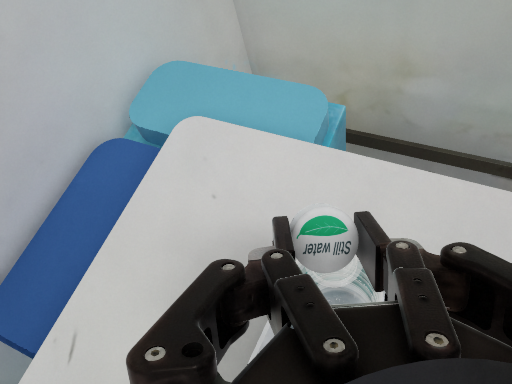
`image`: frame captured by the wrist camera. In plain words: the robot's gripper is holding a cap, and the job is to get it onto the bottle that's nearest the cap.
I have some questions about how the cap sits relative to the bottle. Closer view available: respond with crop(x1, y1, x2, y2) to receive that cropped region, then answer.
crop(260, 180, 390, 310)
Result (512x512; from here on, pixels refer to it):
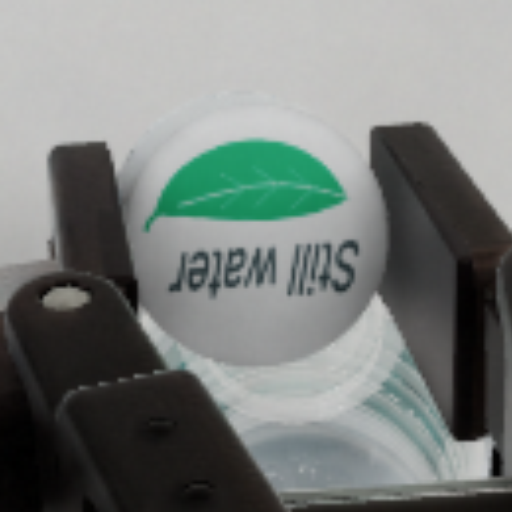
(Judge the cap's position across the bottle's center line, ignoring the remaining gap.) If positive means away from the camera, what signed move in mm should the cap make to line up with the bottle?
-2 mm
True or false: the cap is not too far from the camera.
False
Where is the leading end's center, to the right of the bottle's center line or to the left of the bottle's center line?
Left
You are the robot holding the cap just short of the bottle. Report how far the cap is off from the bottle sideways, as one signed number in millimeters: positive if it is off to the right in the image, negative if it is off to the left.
-5 mm
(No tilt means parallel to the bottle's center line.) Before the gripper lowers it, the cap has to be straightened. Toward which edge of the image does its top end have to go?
Left
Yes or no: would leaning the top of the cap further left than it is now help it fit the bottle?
yes
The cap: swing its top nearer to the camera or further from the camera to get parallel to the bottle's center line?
Further
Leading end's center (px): [238, 220]
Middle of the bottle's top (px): [284, 262]
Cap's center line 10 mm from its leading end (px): [249, 230]
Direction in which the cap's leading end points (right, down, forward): [0.01, -0.02, 1.00]
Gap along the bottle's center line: 10 mm
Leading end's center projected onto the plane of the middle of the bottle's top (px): [241, 250]
